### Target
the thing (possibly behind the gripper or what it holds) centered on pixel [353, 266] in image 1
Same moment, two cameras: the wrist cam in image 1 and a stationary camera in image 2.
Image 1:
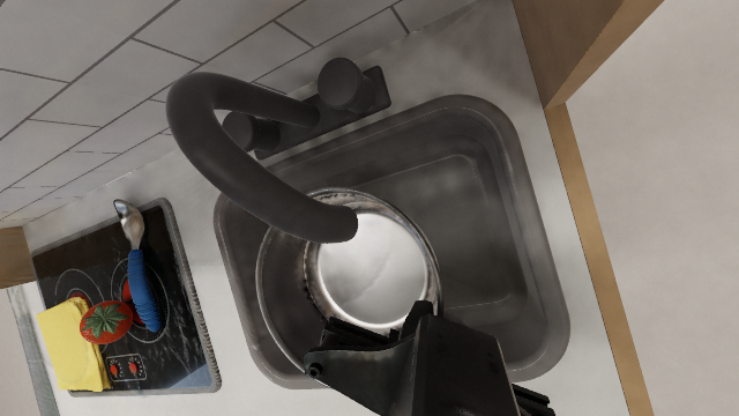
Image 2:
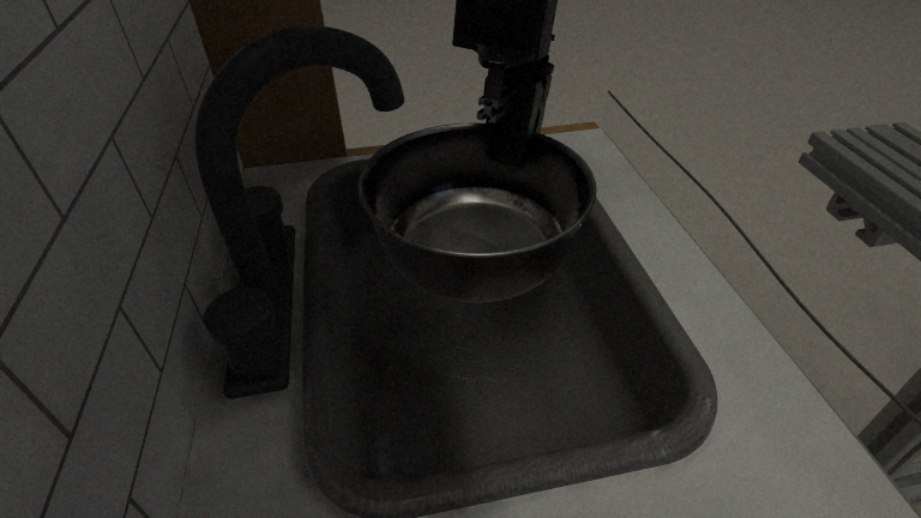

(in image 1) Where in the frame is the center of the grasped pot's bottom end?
[369, 269]

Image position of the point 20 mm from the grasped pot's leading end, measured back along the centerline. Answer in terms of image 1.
[357, 278]

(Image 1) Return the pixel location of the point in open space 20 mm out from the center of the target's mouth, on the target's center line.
[340, 275]

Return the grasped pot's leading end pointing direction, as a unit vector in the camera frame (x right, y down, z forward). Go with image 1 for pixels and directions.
[0.37, -0.10, 0.92]

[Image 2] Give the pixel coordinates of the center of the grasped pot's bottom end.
[476, 248]

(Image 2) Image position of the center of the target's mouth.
[472, 264]

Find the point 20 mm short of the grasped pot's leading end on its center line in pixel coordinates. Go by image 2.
[476, 220]

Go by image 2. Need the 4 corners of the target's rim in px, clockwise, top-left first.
[319, 169], [549, 143], [725, 419], [323, 499]

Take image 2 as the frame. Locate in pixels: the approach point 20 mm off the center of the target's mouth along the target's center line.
[473, 235]

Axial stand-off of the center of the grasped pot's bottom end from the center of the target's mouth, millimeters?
0.3 mm

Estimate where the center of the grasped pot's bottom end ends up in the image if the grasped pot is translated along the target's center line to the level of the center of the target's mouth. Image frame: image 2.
[476, 248]

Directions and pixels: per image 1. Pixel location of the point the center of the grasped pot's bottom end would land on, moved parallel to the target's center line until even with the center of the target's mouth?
[369, 269]

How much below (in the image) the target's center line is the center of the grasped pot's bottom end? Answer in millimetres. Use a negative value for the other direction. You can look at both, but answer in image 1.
0.8

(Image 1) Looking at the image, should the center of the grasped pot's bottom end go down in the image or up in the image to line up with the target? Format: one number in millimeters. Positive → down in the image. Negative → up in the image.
-0.8

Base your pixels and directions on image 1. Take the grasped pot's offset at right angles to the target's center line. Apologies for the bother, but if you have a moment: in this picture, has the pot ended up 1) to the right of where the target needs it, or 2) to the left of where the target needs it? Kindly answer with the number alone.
1

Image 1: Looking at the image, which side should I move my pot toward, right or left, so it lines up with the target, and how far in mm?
Left, 12.6 mm

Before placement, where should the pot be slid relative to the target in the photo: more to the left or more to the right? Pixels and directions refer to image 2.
It should be slid more to the left.

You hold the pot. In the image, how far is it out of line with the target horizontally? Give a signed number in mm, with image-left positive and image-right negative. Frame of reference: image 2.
-1.7 mm
